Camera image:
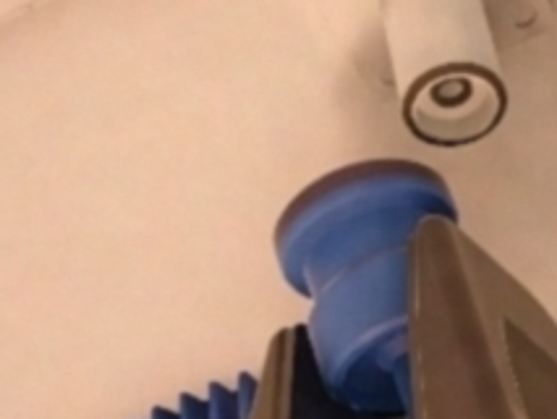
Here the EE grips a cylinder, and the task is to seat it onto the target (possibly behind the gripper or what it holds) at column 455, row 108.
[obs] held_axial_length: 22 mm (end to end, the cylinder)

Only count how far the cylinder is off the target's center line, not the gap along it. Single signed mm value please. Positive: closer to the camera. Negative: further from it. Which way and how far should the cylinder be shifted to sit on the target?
5.3
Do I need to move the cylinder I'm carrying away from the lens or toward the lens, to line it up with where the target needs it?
I need to move it toward the lens.
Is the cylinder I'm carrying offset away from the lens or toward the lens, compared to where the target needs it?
It's offset away from the lens.
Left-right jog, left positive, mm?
-9.1 mm
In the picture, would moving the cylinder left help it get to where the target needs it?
No
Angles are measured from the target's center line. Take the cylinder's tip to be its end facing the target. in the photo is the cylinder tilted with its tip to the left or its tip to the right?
left
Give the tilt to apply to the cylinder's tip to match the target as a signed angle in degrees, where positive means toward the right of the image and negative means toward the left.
+7.9°
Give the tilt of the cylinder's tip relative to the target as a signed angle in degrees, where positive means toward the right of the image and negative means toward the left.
-7.9°
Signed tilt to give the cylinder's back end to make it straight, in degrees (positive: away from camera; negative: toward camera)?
-11.3°
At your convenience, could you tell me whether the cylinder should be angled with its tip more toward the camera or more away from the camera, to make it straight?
Away
